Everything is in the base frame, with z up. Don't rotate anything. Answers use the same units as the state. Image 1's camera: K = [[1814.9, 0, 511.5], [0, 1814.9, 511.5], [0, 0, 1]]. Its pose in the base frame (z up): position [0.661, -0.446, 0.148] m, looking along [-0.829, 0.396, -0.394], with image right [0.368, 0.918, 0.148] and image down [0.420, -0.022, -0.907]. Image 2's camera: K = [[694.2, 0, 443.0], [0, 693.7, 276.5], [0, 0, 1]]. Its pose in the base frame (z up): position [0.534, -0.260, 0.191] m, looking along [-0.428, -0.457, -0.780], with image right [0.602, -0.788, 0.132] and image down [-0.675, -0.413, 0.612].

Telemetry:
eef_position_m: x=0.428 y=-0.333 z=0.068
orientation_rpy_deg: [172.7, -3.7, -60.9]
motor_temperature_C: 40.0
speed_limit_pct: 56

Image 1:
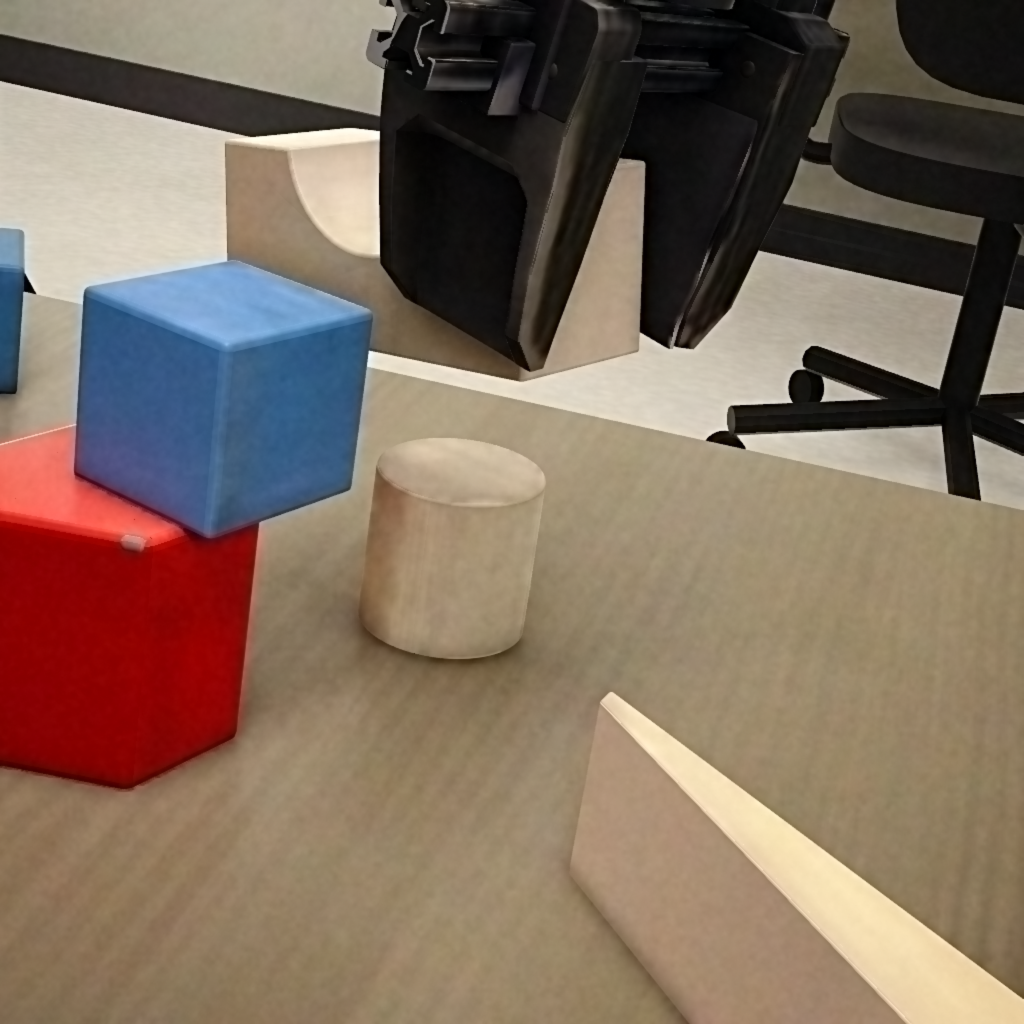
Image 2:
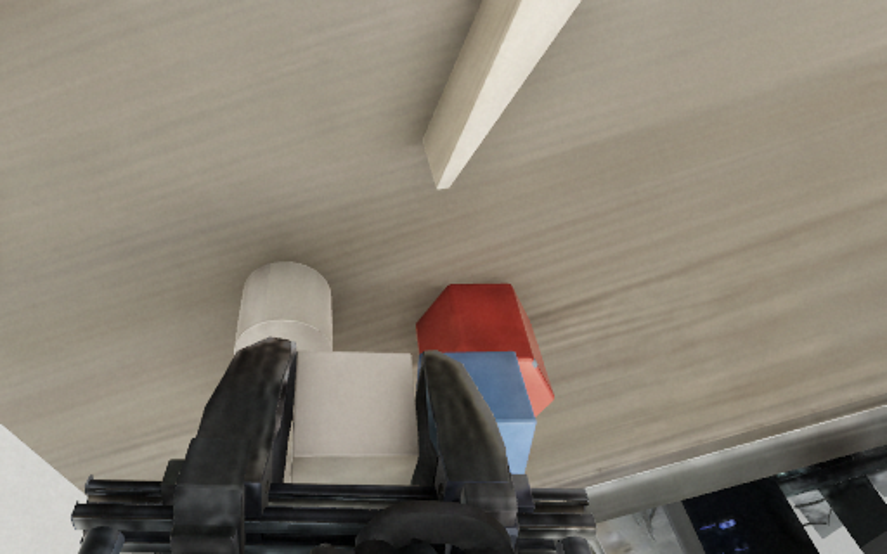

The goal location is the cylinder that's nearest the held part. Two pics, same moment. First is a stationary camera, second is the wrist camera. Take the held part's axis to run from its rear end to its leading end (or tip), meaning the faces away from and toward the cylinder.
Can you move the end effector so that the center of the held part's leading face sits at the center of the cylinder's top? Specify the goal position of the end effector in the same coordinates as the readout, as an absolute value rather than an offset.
x=0.416 y=-0.319 z=0.040
